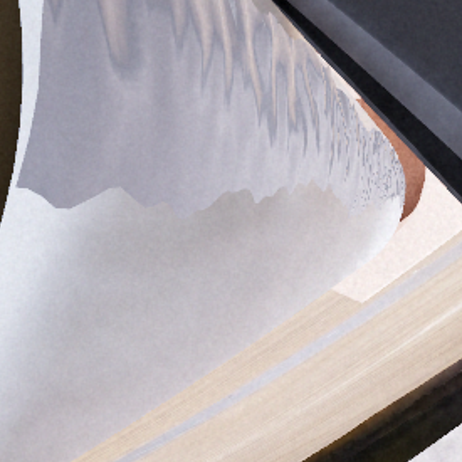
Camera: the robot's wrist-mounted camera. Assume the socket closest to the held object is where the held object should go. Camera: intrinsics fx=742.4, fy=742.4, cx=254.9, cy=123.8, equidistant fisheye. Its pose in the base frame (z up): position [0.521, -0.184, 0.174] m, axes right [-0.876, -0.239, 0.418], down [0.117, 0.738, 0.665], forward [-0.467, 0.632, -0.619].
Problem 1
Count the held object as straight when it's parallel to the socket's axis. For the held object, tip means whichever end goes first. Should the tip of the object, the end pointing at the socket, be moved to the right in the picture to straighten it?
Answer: Yes

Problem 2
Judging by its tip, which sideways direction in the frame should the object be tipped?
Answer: Right

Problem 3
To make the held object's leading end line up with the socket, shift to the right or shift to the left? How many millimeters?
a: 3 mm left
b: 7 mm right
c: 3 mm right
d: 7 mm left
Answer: c

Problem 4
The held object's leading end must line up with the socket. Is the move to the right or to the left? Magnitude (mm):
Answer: right, 3 mm

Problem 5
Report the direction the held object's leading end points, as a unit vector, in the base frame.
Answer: [-0.65, 0.63, -0.42]

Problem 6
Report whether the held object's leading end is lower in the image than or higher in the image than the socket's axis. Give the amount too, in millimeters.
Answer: lower, 3 mm

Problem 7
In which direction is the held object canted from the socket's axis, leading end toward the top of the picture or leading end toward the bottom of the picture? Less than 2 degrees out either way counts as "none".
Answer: down

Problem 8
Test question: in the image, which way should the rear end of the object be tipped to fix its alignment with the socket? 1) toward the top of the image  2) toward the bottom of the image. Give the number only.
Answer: 2

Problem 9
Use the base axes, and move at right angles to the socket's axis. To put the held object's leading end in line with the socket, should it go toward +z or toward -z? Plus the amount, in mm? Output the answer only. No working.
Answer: -z, 1 mm

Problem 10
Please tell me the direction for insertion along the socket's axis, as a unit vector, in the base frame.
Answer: [-0.69, 0.54, -0.47]
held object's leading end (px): [316, 191]
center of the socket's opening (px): [344, 172]
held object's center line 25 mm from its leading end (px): [298, 189]
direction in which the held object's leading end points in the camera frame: [0.25, 0.11, 0.96]
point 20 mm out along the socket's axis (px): [332, 176]
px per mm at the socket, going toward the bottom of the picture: 3.3

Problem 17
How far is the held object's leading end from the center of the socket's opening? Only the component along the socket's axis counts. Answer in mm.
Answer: Unclear from nearly end-on: roughly 13 to 36 mm. A look from the side would settle it.
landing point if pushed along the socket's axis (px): [335, 183]
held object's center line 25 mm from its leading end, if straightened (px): [294, 201]
